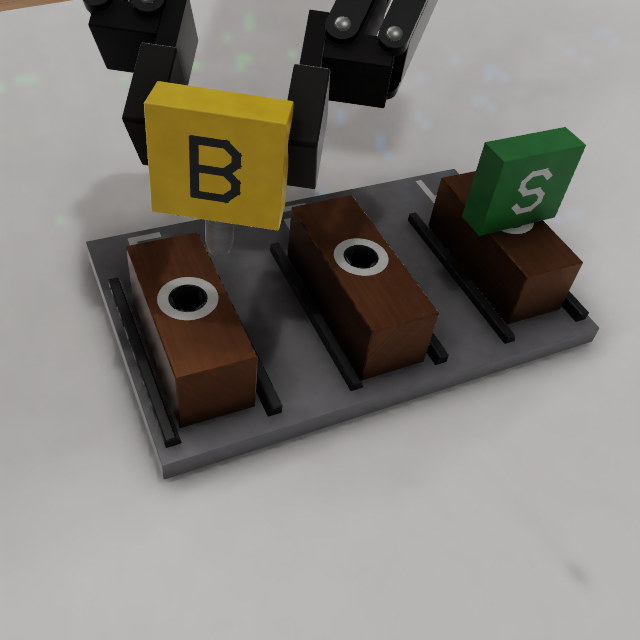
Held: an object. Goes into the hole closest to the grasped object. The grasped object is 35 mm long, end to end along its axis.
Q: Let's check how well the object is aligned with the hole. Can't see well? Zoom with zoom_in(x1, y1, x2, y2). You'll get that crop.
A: zoom_in(90, 100, 340, 350)
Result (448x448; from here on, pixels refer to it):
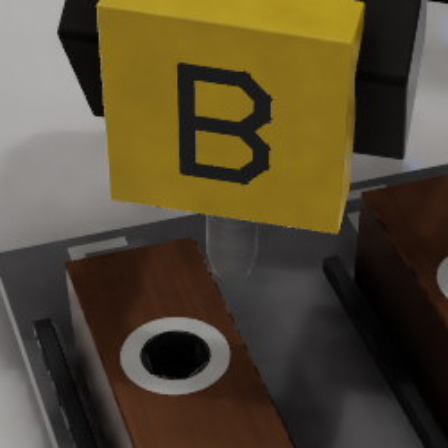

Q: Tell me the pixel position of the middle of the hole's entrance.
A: (175, 354)

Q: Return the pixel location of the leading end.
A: (231, 270)

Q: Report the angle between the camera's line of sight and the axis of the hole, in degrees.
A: 44 degrees

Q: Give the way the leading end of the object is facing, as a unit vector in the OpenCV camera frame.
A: [-0.10, 0.71, 0.69]

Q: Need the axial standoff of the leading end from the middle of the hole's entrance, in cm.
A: 1.5 cm

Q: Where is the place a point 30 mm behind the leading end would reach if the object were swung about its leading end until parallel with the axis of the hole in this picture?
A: (230, 54)

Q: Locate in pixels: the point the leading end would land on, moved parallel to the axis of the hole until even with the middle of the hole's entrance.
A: (232, 358)

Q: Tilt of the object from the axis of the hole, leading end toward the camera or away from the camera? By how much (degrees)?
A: toward, 3 degrees

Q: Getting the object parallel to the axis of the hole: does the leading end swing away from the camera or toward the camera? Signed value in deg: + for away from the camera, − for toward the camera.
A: +3

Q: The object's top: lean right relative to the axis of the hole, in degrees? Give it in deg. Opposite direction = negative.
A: +1

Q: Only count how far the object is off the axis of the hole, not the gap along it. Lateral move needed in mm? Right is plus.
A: -7 mm

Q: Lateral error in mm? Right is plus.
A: 7 mm

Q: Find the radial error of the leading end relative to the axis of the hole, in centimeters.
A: 0.7 cm
